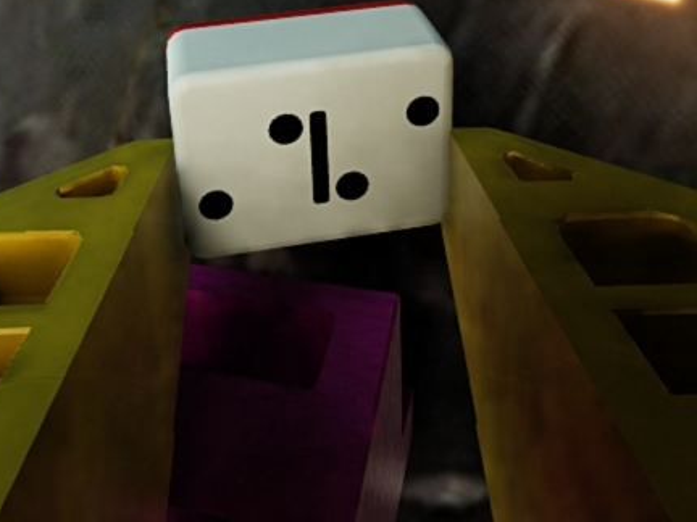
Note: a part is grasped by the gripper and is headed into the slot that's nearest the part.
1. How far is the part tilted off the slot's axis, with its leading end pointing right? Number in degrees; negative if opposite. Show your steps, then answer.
Leading end at (312, 206)
20 mm back along its center line: (304, 48)
If it were straight, that would be at (305, 41)
The difference has a component of 2.4 px left
At about 9.3 px/mm, that's 2.4 / 9.3 = 0.3 mm
Its rear end leans asin(0.3 / 20) = 1° that way, so its leading end points right
=> 1
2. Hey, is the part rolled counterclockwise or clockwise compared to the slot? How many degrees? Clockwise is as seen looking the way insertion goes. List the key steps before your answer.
Across its leading end, its midline runs from (185, 224) to (433, 188)
Matched to the slot, that would run from (194, 190) to (440, 223)
So it's rolled about 24° counterclockwise
=> 24° counterclockwise
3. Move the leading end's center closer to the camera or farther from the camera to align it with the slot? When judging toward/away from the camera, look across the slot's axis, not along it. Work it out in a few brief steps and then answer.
Leading end at (312, 206), slot at (221, 331)
Gap along the axis ≈ 27.5 mm
Pushed straight in, it lands at (320, 408)
Its miss has a component of 85.1 px closer to the camera
Scale that way ≈ 5.95 px/mm
Offset = 85.1 / 5.95 = 14.3 mm
=> farther
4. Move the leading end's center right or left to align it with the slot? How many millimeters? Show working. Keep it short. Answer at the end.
Leading end at (312, 206), slot at (221, 331)
Gap along the axis ≈ 27.5 mm
Pushed straight in, it lands at (320, 408)
Its miss has a component of 94.2 px right
Scale that way ≈ 7.76 px/mm
Offset = 94.2 / 7.76 = 12.1 mm
=> 12.1 mm left
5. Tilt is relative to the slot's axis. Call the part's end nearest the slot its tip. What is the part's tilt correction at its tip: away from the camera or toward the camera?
The tip needs 5° toward the camera.
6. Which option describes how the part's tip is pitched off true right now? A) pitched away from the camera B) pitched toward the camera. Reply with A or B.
A
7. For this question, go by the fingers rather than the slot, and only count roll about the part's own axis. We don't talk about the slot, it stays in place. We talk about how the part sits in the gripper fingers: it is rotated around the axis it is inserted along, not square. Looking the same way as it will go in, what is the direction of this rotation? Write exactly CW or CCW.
CCW
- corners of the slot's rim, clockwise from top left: (143, 282), (338, 312), (315, 390), (99, 351)
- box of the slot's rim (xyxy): [99, 282, 338, 390]
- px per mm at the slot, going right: 7.3
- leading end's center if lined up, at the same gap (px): (208, 149)
